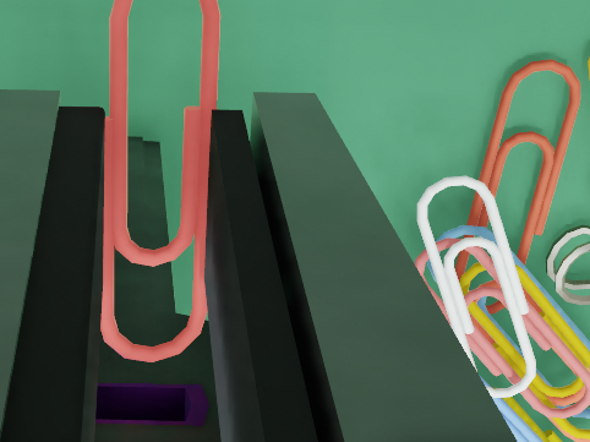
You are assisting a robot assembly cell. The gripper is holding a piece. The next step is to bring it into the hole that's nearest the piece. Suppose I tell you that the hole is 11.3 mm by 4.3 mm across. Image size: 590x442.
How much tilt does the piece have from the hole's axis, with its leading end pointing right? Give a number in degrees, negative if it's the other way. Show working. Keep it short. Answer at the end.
Leading end at [152, 362]
20 mm back along its center line: [157, 81]
If it were straight, that would be at [154, 89]
The difference has a component of 3.2 px right
At about 15.66 px/mm, that's 3.2 / 15.66 = 0.2 mm
Its tail end leans asin(0.2 / 20) = 1° that way, so its leading end points left
So: -1
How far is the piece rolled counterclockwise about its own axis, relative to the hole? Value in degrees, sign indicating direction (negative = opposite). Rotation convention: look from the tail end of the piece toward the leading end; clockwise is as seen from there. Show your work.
Across its leading end, its midline runs from [111, 366] to [192, 358]
Matched to the hole, that would run from [110, 361] to [194, 363]
So it's rolled about 15° counterclockwise
So: 15
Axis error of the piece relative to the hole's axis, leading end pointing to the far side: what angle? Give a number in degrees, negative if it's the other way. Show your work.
If it were straight, the piece would be seen about 59° from end-on
It's seen about 65° from end-on
Its tail end leans 65 - 59 = 6° to the far side, so its leading end points to the near side
So: -6
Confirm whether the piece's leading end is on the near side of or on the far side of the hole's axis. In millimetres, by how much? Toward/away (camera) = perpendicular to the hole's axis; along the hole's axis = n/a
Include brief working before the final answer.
Leading end at [152, 362], hole at [111, 402]
Gap along the axis ≈ 3.4 mm
Pushed straight in, it lands at [152, 403]
Its miss has a component of 0.7 px to the near side
Scale that way ≈ 7.71 px/mm
Offset = 0.7 / 7.71 = 0.1 mm
So: Near side, 0.1 mm
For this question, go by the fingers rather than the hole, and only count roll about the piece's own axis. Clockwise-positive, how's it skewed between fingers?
-14°
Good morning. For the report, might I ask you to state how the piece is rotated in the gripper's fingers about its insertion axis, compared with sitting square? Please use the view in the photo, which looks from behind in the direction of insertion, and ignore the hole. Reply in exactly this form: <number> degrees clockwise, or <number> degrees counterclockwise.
14 degrees counterclockwise
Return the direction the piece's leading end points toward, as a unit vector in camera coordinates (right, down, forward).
[0.00, 0.95, 0.32]
